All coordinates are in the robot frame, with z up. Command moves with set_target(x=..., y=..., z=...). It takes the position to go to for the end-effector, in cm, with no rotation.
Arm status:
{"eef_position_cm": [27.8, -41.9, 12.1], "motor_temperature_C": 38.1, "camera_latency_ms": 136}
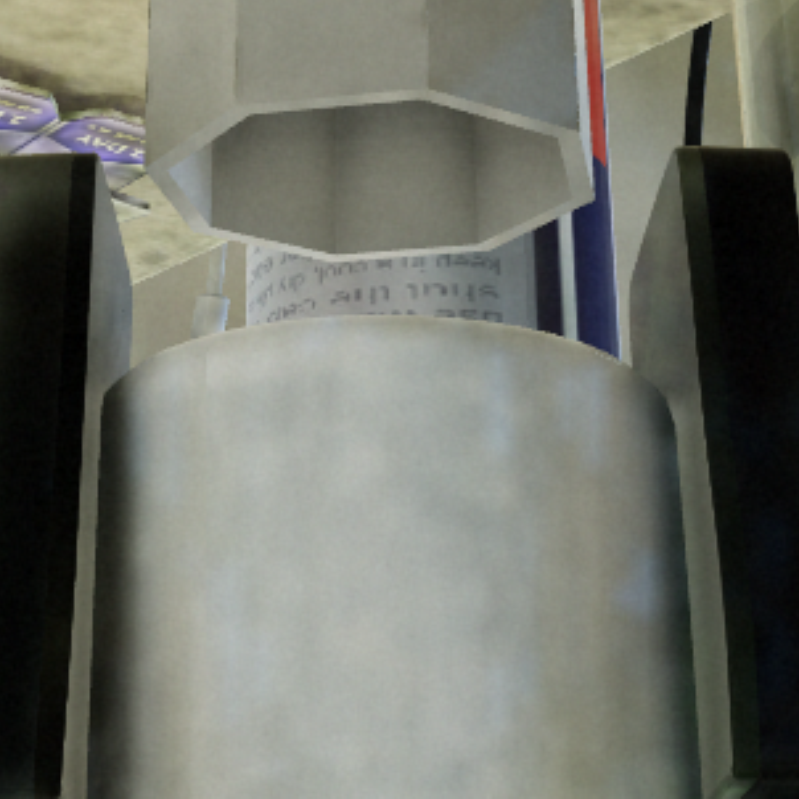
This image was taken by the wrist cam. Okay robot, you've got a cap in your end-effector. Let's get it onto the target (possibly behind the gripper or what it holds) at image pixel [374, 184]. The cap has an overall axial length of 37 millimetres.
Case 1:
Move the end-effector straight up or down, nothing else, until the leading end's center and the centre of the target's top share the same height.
set_target(x=27.8, y=-41.9, z=10.5)
